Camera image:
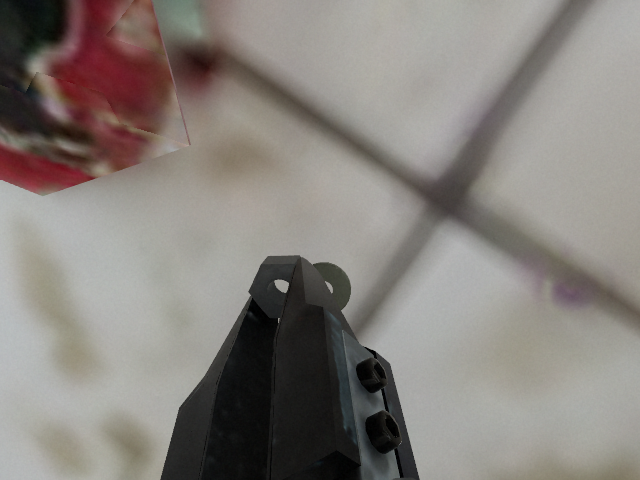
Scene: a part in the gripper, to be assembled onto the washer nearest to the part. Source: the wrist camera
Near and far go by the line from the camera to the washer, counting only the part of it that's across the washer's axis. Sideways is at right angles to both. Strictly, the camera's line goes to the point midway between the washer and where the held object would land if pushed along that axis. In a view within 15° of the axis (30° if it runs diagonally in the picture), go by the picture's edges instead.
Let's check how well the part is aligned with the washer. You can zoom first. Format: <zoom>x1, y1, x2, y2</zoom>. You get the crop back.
<zoom>220, 190, 400, 370</zoom>
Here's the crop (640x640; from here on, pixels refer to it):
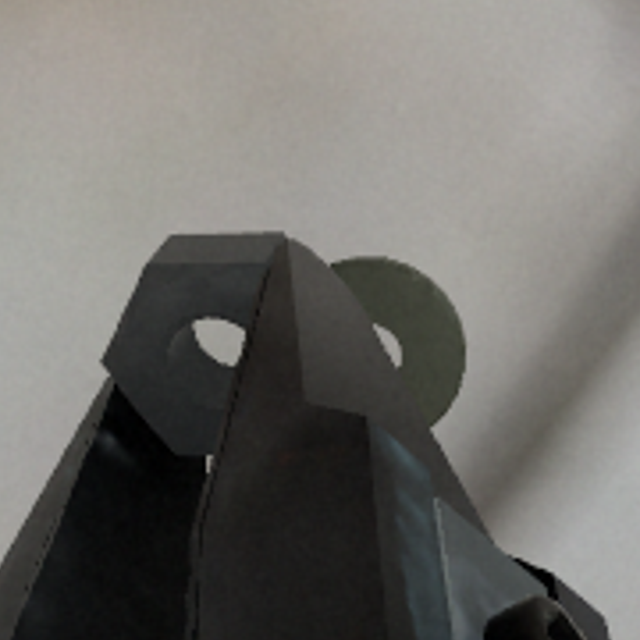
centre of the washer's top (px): (367, 356)
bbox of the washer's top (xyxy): [272, 260, 464, 450]
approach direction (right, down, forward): [0.12, -0.15, 0.98]
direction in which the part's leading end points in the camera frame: [0.16, -0.30, 0.94]
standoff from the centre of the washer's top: 9.5 mm
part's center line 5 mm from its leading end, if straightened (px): (225, 339)
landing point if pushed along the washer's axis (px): (262, 294)

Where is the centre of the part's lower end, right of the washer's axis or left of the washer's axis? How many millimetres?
left, 10.0 mm

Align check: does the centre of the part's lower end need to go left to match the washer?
no

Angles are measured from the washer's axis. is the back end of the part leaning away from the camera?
yes

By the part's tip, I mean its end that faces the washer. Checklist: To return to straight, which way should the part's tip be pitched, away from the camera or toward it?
The tip should be pitched 9° away from the camera.
